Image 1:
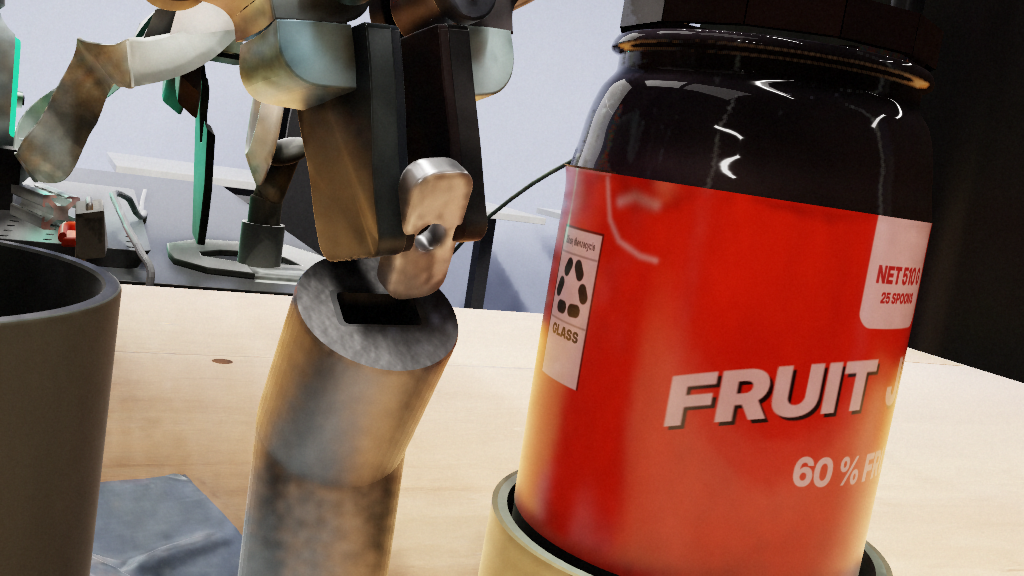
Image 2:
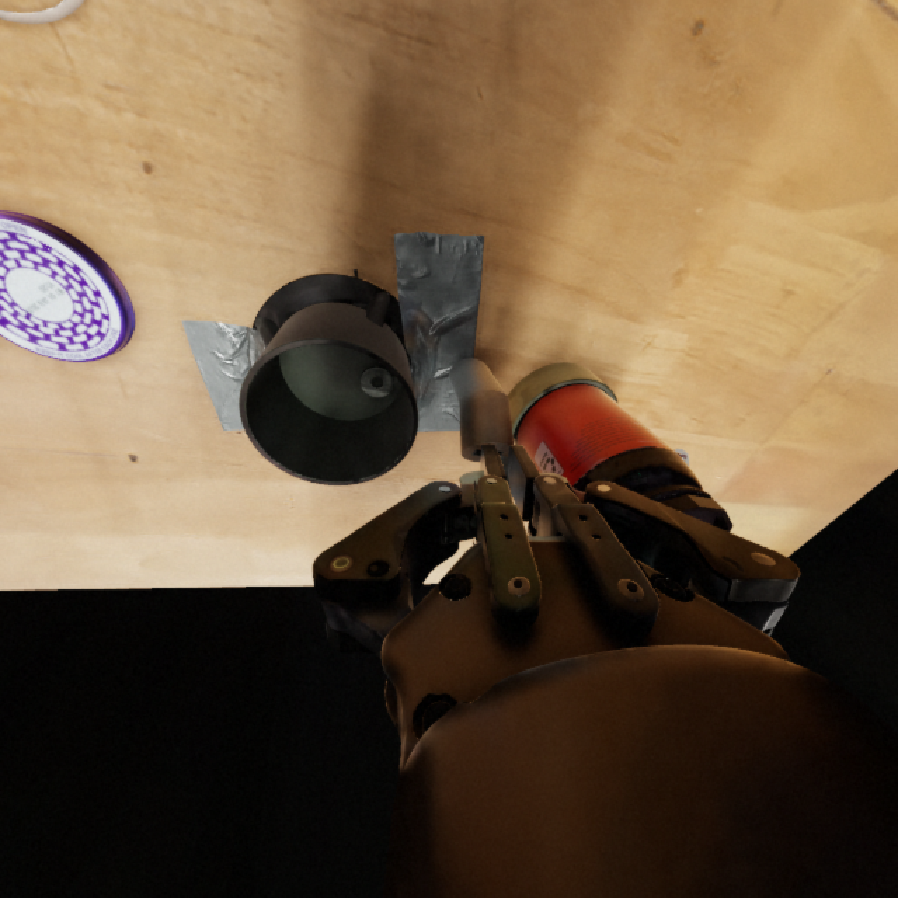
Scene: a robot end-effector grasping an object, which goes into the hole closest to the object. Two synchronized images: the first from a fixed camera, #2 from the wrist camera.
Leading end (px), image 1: (407, 291)
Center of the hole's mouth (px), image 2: (487, 453)

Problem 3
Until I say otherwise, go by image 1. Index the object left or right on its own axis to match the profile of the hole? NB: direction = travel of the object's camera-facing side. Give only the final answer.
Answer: Left
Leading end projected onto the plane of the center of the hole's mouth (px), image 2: (497, 452)
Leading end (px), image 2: (497, 456)

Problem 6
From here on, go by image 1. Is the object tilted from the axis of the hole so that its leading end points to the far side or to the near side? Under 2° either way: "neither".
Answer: Near side

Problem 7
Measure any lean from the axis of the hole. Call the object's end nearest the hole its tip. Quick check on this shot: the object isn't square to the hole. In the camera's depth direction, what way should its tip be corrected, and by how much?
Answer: Away from the camera, 5°
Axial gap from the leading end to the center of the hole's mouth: 2.4 mm

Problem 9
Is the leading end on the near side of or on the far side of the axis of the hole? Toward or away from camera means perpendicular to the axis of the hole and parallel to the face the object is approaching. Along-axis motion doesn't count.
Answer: Far side

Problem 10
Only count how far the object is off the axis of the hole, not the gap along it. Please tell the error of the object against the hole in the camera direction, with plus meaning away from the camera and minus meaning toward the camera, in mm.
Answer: +4.4 mm
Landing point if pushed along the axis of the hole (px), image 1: (403, 300)
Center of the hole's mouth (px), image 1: (379, 308)
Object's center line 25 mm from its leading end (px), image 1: (441, 166)

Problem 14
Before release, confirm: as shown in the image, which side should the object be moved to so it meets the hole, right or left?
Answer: Left

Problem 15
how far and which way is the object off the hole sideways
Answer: 3.3 mm right

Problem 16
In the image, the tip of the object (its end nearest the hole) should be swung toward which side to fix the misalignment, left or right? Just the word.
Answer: left

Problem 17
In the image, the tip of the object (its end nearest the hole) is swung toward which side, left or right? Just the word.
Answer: right
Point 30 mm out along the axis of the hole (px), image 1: (433, 170)

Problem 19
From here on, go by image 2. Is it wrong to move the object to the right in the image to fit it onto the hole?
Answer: Yes

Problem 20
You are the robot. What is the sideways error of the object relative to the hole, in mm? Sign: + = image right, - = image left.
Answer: +5.4 mm
